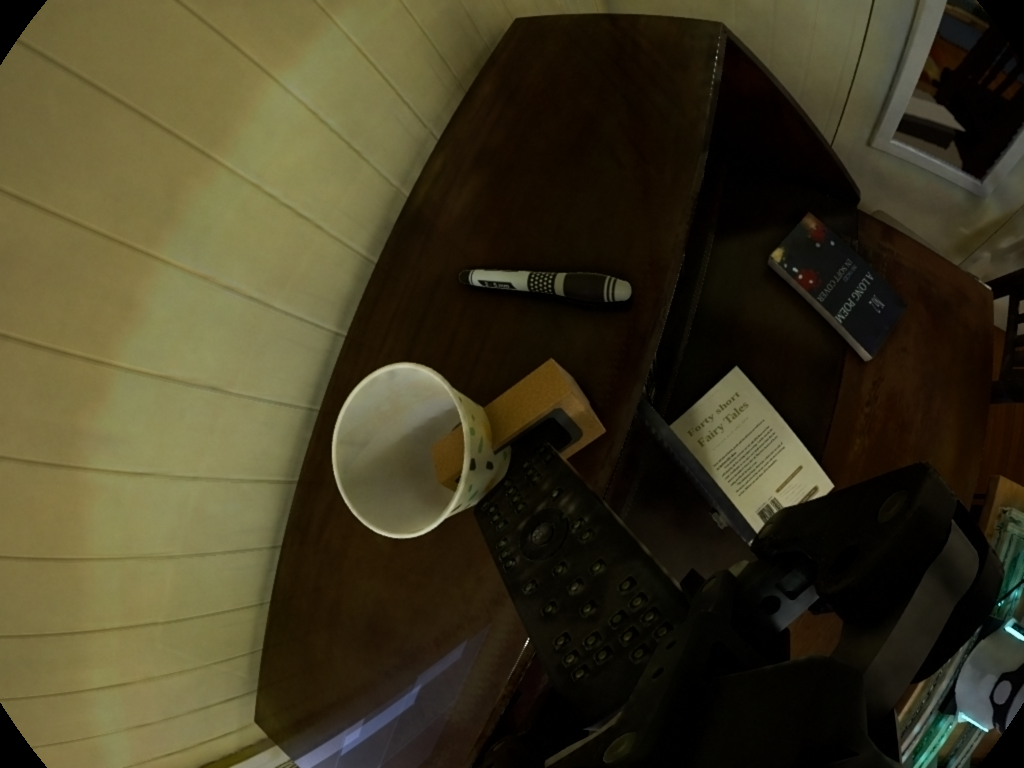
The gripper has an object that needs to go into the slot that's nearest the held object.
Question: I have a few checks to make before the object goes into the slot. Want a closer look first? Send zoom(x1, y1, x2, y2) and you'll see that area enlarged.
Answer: zoom(350, 248, 870, 768)
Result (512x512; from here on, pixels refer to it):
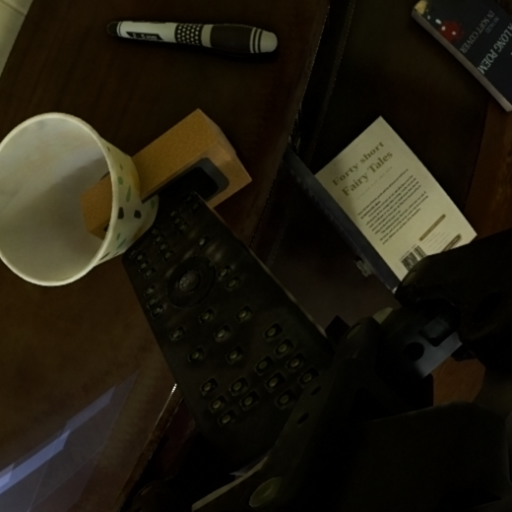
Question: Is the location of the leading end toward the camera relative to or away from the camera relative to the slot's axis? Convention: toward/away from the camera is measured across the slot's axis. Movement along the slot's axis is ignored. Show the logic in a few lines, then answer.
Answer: Leading end at [166, 232], slot at [167, 206]
Gap along the axis ≈ 14.4 mm
Pushed straight in, it lands at [159, 213]
Its miss has a component of 3.3 px away from the camera
Scale that way ≈ 1.0 px/mm
Offset = 3.3 / 1.0 = 3.3 mm
Answer: Away
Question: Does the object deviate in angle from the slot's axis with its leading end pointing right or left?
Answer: Left
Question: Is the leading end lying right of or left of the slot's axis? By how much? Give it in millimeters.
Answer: Left, 6.4 mm
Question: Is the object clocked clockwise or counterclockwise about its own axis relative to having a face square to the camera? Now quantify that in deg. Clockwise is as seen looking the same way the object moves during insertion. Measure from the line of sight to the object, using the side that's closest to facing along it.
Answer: Counterclockwise, 15 deg
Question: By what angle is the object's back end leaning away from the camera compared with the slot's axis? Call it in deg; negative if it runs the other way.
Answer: -18
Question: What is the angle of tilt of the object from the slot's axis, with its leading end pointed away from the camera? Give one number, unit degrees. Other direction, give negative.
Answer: 18
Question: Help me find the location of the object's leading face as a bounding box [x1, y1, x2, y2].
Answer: [120, 188, 211, 271]
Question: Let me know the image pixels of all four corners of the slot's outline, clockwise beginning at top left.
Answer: [112, 224], [198, 165], [221, 188], [141, 242]
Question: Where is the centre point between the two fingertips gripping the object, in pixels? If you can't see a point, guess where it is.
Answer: [278, 397]
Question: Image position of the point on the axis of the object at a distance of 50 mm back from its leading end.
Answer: [201, 285]
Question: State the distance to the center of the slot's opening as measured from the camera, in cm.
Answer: 24.4 cm
